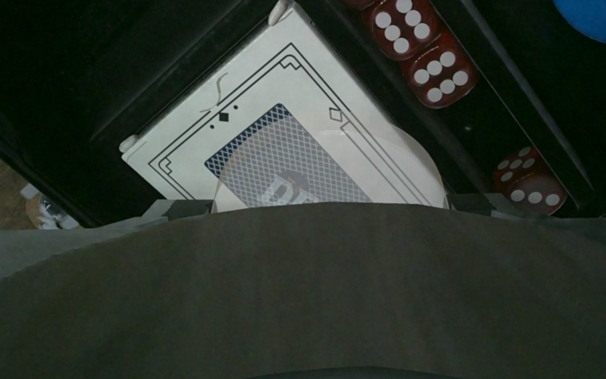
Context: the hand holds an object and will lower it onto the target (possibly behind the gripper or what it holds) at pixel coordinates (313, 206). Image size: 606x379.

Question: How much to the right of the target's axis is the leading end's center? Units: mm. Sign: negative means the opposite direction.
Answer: 4.7
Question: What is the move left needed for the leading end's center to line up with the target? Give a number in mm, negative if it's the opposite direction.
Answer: 4.7
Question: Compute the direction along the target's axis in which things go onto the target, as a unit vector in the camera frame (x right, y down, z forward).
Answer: [0.07, -0.56, 0.83]
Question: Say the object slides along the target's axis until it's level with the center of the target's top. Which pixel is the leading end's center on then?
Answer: (332, 198)
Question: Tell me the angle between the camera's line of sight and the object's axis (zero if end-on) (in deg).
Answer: 38
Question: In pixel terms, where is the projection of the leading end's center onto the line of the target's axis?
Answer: (311, 218)
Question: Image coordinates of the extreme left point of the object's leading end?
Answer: (215, 196)
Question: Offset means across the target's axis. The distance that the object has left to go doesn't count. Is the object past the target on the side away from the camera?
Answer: No
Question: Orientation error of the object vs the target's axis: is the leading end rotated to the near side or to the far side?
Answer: Near side
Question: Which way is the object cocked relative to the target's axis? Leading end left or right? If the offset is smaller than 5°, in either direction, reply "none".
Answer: Left
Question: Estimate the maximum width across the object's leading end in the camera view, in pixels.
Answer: 229
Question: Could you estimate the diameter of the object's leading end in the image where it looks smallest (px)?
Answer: 180
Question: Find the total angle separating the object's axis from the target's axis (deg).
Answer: 8
